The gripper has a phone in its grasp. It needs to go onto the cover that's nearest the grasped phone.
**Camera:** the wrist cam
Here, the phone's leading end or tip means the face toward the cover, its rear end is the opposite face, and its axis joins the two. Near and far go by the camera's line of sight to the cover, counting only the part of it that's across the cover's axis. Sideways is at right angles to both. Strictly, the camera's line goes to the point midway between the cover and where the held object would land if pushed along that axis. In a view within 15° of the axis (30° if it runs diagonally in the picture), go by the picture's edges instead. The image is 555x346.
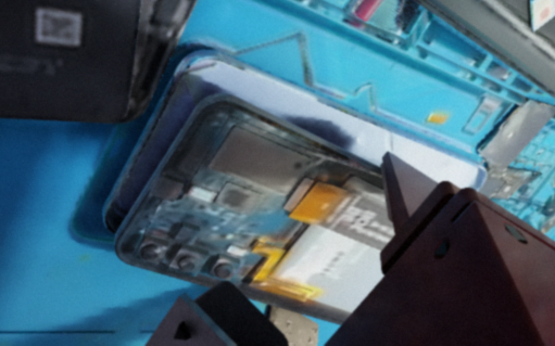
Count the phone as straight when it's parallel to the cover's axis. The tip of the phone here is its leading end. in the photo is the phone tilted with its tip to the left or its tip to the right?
right
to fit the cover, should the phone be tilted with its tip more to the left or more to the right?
left
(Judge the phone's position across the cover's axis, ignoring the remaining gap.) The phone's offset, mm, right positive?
-4.6 mm
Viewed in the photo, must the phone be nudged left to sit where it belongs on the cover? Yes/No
No
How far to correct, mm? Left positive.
-4.6 mm
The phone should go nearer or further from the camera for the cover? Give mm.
Nearer, 6.4 mm.
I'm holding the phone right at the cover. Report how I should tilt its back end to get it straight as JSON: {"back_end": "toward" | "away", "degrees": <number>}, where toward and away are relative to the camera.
{"back_end": "away", "degrees": 8}
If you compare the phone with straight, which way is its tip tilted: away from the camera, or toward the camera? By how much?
Away from the camera, 8 degrees
